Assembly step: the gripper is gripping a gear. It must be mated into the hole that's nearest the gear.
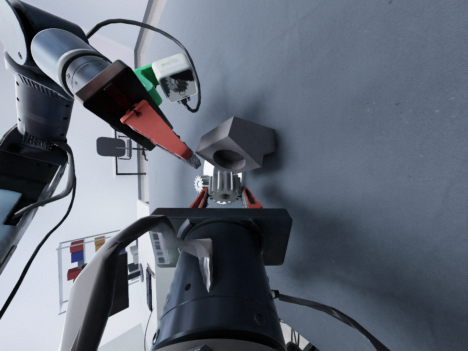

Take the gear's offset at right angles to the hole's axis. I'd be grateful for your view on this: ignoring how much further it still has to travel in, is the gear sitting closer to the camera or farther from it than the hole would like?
farther
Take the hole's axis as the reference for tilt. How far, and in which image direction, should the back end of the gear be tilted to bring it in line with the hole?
12° to the left
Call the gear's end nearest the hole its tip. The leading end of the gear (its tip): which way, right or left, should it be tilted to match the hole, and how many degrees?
Right, 12°
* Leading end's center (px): [225, 179]
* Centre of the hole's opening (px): [229, 160]
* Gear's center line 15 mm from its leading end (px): [224, 189]
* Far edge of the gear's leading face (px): [223, 187]
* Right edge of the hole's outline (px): [245, 164]
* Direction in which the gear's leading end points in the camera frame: [-0.02, -0.83, 0.55]
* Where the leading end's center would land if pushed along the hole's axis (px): [228, 165]
